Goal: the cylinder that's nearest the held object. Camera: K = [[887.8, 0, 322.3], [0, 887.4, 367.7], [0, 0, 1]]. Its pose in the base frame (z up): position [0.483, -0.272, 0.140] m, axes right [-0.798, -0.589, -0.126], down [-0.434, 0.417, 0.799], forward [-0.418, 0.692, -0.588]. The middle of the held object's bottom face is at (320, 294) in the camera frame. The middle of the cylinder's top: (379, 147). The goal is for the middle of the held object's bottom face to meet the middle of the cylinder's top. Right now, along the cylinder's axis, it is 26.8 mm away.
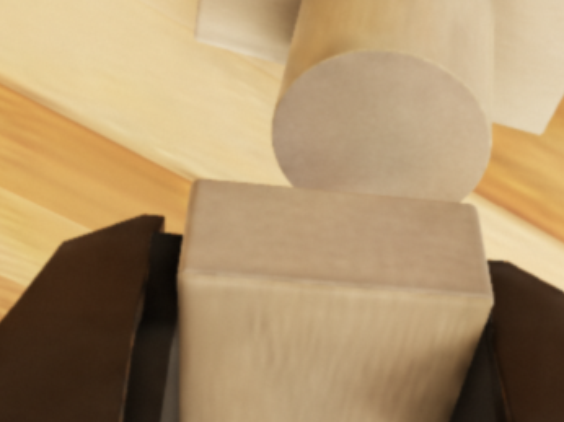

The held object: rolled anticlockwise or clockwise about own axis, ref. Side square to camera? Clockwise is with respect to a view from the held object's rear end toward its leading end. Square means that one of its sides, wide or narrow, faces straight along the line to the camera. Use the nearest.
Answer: Clockwise
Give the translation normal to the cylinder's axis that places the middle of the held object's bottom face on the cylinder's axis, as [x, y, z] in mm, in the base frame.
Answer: [-3.7, -2.6, 0.0]
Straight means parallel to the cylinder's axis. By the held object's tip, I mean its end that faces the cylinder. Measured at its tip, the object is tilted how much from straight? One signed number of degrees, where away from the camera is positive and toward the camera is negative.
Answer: +5.9°
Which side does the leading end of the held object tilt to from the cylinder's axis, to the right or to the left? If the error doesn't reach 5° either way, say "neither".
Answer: Left
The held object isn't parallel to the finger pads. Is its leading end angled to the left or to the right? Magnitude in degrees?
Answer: Left, 0.1°
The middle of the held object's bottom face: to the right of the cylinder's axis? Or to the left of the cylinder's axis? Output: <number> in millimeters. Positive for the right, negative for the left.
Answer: -4.5
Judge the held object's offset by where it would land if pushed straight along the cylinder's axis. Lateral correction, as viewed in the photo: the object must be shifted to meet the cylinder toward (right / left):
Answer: Right
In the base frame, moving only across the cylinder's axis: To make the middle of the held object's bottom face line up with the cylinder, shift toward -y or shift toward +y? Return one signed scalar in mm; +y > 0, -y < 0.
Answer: -2.6
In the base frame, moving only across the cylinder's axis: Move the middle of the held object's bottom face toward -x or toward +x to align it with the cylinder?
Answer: -x
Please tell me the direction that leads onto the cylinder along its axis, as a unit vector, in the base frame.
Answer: [0.00, 0.00, -1.00]
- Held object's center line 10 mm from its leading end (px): (320, 359)
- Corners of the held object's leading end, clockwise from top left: (191, 173), (479, 200), (420, 389), (188, 372)
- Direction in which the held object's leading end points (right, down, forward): [-0.01, -0.75, 0.66]
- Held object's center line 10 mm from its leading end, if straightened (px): (308, 363)
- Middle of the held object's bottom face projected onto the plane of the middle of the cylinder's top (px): (345, 144)
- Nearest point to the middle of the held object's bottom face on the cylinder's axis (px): (358, 299)
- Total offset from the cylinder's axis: 4.5 mm
